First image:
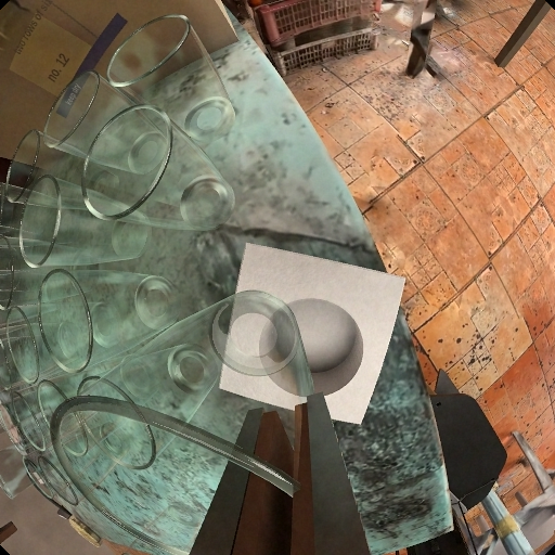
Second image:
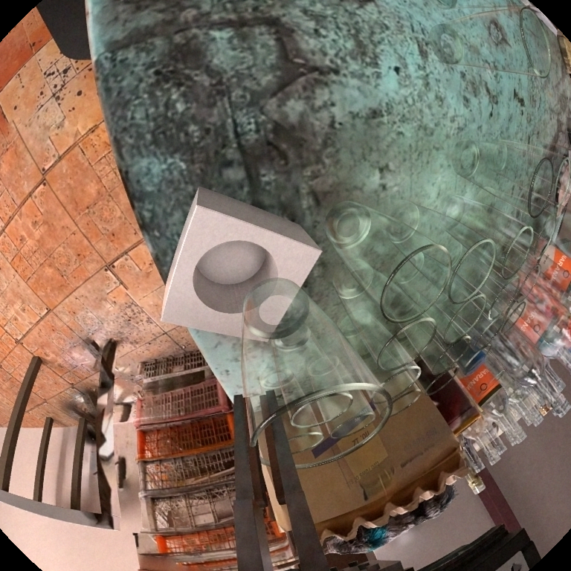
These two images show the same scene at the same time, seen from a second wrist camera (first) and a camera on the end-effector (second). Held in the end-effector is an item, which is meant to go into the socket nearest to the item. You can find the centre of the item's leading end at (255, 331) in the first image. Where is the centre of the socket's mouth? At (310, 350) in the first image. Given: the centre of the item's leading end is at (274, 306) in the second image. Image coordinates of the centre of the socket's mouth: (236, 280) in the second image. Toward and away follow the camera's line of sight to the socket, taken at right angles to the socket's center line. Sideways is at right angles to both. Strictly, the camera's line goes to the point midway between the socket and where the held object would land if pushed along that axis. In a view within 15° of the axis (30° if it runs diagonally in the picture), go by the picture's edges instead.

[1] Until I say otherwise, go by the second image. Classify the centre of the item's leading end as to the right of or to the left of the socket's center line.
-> Right

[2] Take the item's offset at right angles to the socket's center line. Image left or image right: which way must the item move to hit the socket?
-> Image left

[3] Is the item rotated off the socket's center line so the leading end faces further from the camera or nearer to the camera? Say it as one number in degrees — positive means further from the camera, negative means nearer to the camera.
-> 9

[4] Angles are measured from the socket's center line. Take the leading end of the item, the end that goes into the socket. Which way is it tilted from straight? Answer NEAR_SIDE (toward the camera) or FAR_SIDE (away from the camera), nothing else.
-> FAR_SIDE

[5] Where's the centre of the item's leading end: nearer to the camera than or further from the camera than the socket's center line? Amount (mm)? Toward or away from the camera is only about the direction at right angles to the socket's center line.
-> Further, 24.1 mm

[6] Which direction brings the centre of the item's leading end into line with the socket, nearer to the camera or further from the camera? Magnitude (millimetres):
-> Nearer, 24.1 mm
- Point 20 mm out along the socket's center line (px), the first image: (308, 363)
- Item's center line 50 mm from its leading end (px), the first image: (231, 381)
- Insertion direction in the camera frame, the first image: [0.18, -0.03, 0.98]
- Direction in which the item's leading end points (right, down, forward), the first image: [0.10, -0.18, 0.98]
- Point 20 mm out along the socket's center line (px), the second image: (240, 297)
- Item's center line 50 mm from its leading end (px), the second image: (292, 351)
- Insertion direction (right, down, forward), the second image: [-0.28, -0.56, 0.78]
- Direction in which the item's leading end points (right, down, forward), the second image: [-0.23, -0.43, 0.87]
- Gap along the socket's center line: 10.7 mm
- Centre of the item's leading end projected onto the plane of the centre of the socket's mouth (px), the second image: (271, 297)
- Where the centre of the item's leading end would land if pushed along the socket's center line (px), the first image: (260, 326)

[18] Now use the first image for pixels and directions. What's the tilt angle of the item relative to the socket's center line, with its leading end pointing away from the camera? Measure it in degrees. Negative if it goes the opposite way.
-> -5

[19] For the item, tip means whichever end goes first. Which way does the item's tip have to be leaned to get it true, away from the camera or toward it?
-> Away
